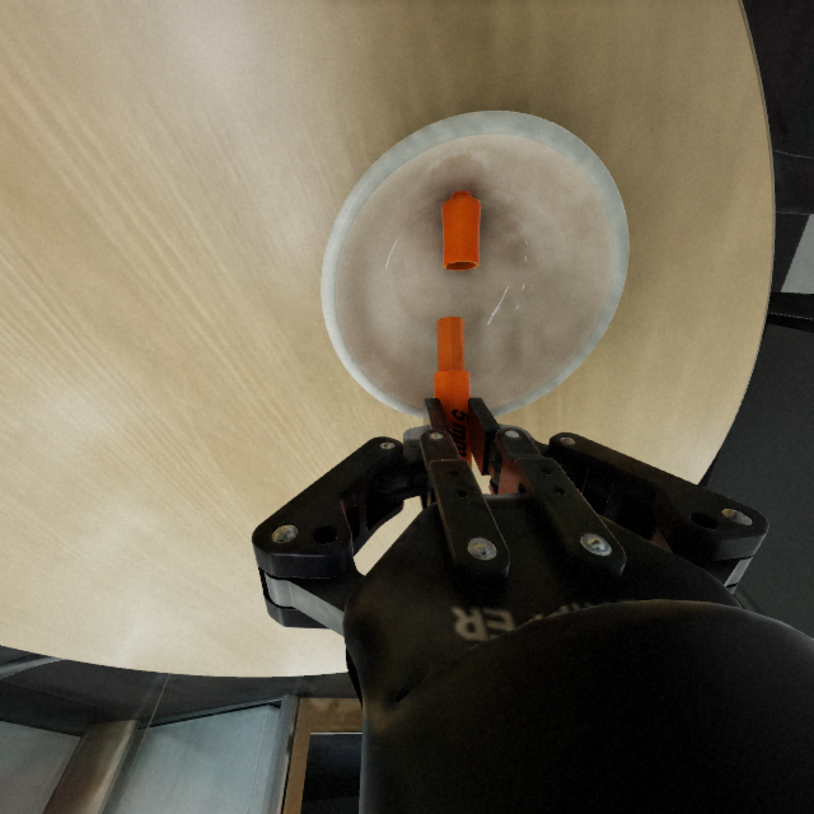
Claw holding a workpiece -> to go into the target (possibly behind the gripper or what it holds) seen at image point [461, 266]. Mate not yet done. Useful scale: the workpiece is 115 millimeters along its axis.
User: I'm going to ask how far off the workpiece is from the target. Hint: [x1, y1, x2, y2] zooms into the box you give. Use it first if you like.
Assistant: [330, 230, 550, 450]
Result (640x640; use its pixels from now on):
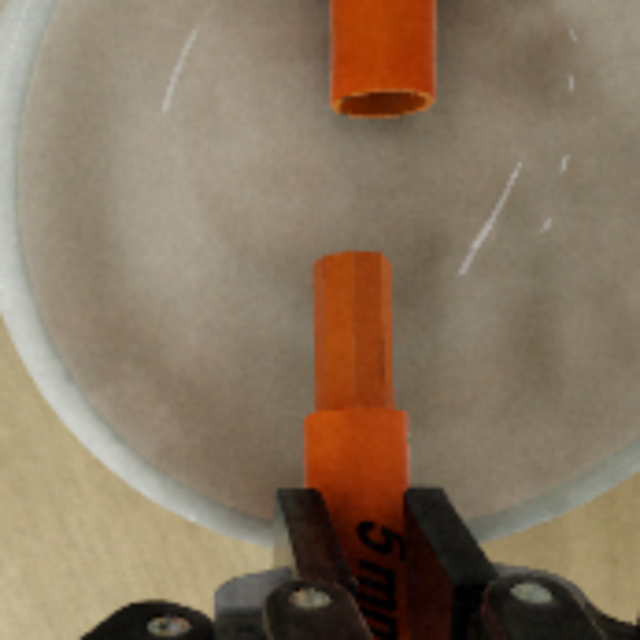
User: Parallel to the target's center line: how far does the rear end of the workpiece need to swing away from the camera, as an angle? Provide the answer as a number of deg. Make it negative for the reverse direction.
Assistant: 11
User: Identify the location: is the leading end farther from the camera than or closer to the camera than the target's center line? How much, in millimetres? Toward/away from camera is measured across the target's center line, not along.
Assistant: Unclear from this view: somewhere between 3.0 mm closer and 7.0 mm farther. I'd look again from closer, or from another side.
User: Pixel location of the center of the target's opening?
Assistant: [382, 104]
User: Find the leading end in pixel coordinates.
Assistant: [351, 263]
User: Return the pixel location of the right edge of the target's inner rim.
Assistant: [428, 101]
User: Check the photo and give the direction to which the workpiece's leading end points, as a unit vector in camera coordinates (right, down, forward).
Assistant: [-0.01, -1.00, 0.07]
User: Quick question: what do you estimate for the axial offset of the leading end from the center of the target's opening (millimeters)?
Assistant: 25.7 mm
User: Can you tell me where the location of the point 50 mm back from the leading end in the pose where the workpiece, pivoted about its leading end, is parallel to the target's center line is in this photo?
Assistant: [351, 546]
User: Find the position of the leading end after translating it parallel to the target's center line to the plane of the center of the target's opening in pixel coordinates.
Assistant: [351, 109]
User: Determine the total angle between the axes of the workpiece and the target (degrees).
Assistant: 11°
